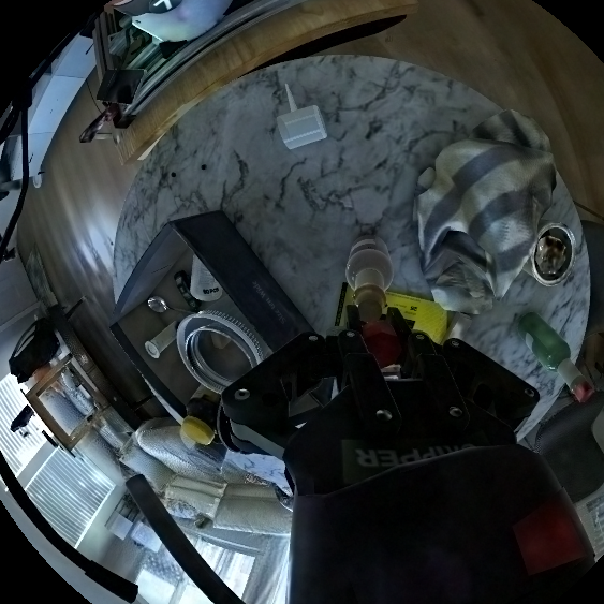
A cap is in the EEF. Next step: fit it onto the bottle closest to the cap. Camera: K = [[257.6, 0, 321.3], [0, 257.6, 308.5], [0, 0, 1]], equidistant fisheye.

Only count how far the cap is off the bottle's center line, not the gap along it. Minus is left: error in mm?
4 mm
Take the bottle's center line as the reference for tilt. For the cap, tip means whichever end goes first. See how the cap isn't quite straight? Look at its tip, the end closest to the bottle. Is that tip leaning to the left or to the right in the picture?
Left
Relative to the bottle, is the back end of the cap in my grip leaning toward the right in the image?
Yes
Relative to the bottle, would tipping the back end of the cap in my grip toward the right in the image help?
No
